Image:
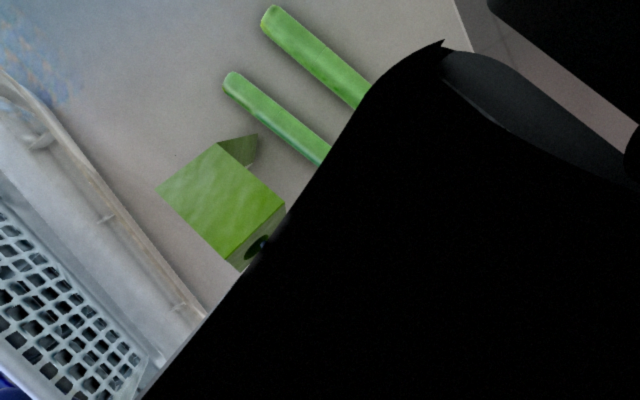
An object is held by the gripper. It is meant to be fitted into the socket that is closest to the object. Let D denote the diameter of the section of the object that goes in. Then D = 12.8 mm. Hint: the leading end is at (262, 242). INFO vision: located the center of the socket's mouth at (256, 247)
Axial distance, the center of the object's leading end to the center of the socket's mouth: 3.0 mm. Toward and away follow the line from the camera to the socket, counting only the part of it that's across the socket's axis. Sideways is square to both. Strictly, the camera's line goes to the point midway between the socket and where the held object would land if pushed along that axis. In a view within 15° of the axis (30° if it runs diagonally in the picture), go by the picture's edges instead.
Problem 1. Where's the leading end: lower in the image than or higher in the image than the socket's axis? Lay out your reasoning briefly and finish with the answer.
Leading end at (262, 242), socket at (256, 247)
Gap along the axis ≈ 3.0 mm
Pushed straight in, it lands at (257, 238)
Its miss has a component of 7.6 px toward the top of the picture
Scale that way ≈ 2.38 px/mm
Offset = 7.6 / 2.38 = 3.2 mm
=> higher

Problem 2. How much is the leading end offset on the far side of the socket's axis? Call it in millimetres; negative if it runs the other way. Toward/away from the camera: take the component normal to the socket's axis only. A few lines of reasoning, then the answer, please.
Leading end at (262, 242), socket at (256, 247)
Gap along the axis ≈ 3.0 mm
Pushed straight in, it lands at (257, 238)
Its miss has a component of 5.3 px nearer to the camera
Scale that way ≈ 0.69 px/mm
Offset = 5.3 / 0.69 = 7.7 mm
=> -7.7

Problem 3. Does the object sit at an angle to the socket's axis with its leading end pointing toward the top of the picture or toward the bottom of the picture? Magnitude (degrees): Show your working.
Leading end at (262, 242)
10 mm back along its center line: (280, 258)
If it were straight, that would be at (279, 258)
The difference has a component of 0.4 px toward the top of the picture
At about 2.5 px/mm, that's 0.4 / 2.5 = 0.2 mm
Its tail end leans asin(0.2 / 10) = 1° that way, so its leading end points toward the bottom of the picture
=> 1° down
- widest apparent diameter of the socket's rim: 34 px
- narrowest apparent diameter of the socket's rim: 10 px
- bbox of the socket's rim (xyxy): [243, 234, 268, 260]
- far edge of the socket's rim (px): (259, 250)
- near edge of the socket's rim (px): (252, 243)
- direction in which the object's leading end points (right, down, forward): [-0.76, -0.61, 0.23]
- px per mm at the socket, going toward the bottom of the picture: 2.3
